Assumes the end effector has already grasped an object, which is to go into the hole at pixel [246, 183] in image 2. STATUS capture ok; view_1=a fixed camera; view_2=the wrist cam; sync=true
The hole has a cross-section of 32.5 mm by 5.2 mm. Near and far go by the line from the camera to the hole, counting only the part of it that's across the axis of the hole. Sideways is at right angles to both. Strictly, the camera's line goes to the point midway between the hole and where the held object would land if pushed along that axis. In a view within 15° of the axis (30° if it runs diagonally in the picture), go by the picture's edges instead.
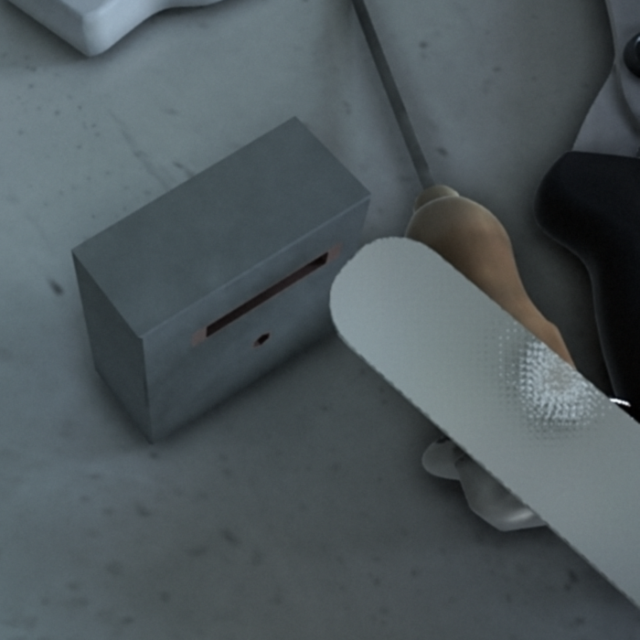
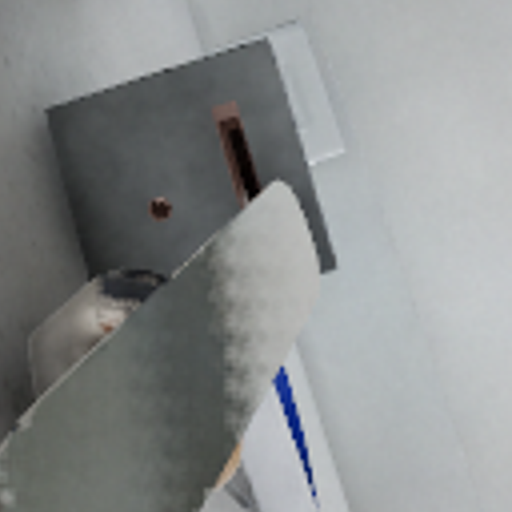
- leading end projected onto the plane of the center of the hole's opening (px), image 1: (324, 235)
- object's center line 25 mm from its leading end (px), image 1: (441, 341)
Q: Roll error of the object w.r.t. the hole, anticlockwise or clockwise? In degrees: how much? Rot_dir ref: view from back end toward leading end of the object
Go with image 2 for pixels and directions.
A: anticlockwise, 1 degree
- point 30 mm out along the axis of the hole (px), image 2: (230, 175)
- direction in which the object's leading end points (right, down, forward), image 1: [-0.73, -0.67, 0.13]
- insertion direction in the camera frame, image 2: [0.13, 0.10, 0.99]
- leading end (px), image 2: (305, 225)
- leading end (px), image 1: (347, 260)
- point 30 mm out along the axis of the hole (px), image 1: (355, 397)
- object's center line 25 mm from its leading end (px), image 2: (278, 263)
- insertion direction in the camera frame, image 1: [-0.52, -0.74, 0.42]
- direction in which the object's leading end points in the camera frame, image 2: [0.29, -0.22, 0.93]
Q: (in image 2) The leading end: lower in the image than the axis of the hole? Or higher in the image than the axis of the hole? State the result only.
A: lower
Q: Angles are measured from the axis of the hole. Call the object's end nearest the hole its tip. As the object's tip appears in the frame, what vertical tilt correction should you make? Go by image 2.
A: Tip tilted down
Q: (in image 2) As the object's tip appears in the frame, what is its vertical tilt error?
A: Tip tilted up
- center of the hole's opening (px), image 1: (267, 294)
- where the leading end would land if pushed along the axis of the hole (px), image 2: (306, 225)
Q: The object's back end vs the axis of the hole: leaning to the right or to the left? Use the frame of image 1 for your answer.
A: right
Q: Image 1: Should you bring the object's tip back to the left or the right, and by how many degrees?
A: The right, 7°
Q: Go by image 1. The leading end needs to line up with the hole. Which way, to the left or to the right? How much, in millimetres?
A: left, 17.0 mm
